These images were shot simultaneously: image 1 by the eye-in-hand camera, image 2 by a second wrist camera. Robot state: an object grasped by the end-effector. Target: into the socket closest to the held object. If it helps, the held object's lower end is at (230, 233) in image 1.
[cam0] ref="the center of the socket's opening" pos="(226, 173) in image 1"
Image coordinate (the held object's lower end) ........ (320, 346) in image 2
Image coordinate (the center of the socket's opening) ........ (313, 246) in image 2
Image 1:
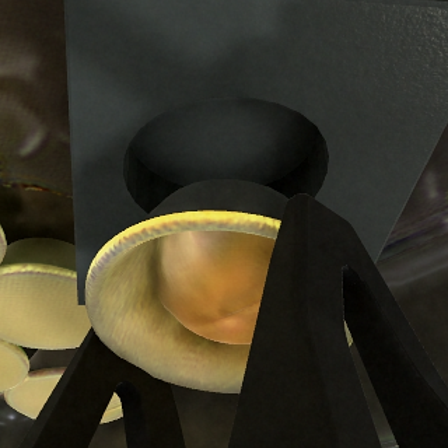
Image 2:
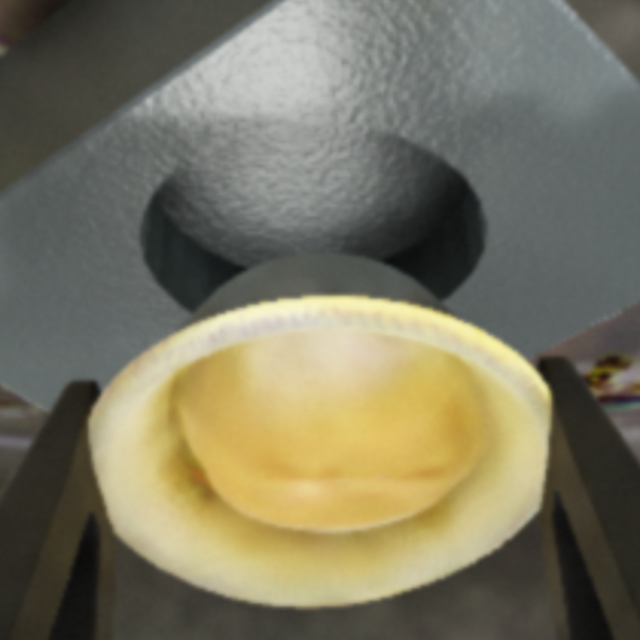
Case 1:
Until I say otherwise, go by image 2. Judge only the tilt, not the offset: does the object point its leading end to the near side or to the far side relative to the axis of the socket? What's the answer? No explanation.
far side
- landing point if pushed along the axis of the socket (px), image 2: (317, 244)
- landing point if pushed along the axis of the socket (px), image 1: (227, 171)
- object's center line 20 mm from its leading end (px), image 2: (323, 467)
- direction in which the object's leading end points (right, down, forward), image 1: [0.11, -0.73, 0.68]
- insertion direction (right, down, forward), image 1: [0.00, -0.81, 0.59]
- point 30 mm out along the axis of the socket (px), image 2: (317, 434)
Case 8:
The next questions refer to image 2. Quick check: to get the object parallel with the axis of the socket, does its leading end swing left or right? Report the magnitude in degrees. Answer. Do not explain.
0°
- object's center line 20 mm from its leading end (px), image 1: (222, 309)
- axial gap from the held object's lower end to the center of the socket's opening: 17 mm
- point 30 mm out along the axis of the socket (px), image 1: (231, 287)
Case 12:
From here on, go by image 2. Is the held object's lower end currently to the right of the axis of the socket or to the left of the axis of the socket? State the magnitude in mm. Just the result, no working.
right, 1 mm
